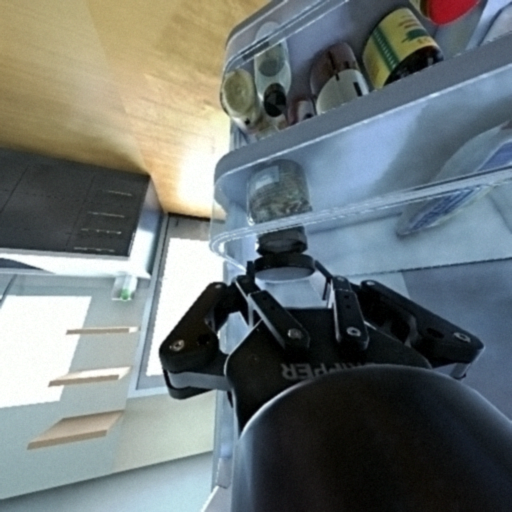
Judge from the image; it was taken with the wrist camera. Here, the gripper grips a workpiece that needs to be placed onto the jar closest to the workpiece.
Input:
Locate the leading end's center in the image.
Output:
[282, 263]
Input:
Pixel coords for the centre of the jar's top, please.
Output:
[281, 250]
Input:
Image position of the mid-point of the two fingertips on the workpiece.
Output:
[280, 267]
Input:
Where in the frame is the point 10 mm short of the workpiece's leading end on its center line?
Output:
[283, 273]
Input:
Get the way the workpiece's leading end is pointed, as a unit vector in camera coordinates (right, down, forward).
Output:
[-0.02, -0.94, 0.34]
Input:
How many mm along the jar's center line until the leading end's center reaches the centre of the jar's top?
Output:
14.4 mm
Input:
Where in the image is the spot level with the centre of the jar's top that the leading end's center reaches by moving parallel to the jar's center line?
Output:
[281, 249]
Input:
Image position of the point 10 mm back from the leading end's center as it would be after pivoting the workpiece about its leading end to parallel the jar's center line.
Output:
[282, 273]
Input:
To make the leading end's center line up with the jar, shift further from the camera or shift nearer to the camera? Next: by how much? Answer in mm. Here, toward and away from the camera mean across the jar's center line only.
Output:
Hard to tell from this view: probably between 1.0 mm nearer and 11.0 mm further. I'd look again from closer, or from another side.
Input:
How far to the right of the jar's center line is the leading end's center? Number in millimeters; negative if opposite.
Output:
-0.2
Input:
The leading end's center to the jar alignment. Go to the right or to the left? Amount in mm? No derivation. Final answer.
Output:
0.2 mm right
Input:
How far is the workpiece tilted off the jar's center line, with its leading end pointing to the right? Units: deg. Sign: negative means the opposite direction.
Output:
-0.5
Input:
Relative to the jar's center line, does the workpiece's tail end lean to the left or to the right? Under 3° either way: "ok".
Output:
ok
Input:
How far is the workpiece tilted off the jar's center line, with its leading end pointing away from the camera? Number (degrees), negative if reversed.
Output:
-0.5
